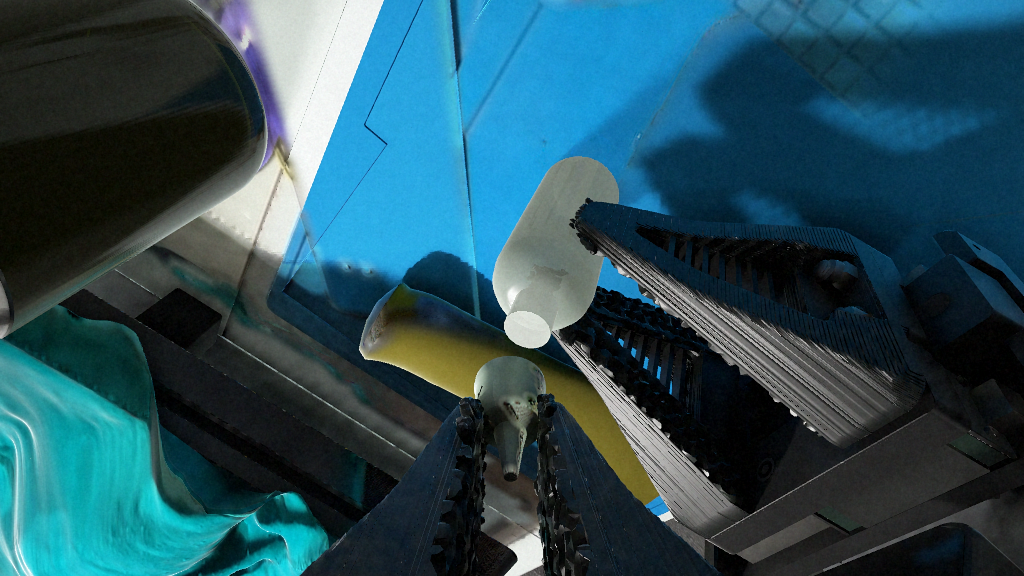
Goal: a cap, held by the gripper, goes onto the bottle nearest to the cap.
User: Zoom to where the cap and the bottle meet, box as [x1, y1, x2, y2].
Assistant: [390, 276, 690, 576]
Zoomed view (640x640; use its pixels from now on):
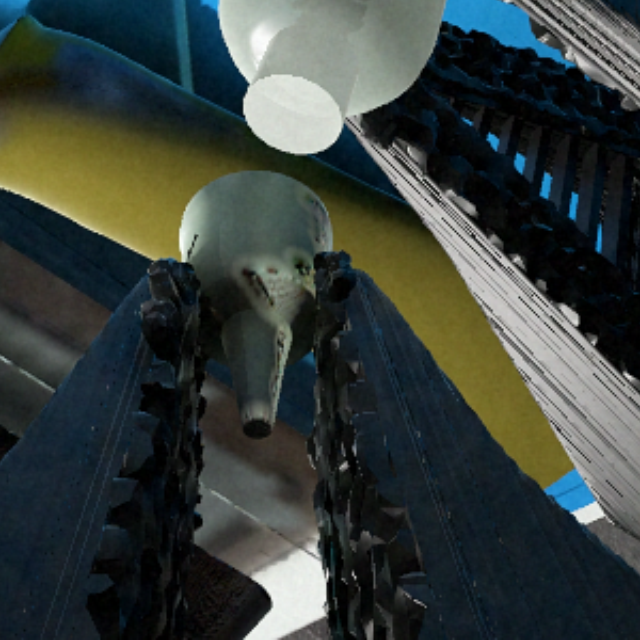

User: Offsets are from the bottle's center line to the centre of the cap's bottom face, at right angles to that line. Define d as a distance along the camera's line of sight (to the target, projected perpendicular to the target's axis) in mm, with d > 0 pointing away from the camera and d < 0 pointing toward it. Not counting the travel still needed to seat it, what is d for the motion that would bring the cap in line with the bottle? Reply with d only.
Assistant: -3.1

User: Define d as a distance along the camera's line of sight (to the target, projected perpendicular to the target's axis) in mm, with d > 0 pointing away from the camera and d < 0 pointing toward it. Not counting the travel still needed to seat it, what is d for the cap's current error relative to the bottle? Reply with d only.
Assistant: 3.1
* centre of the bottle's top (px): [292, 115]
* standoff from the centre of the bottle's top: 14.1 mm
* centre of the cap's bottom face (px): [256, 231]
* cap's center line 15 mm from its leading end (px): [256, 345]

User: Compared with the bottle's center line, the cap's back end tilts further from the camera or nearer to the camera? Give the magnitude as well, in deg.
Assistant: 11° nearer

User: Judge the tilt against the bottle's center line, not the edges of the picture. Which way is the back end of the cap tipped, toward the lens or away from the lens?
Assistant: Toward the lens

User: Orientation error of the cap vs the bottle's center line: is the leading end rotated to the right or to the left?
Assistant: left
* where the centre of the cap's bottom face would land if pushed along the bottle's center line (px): [292, 138]
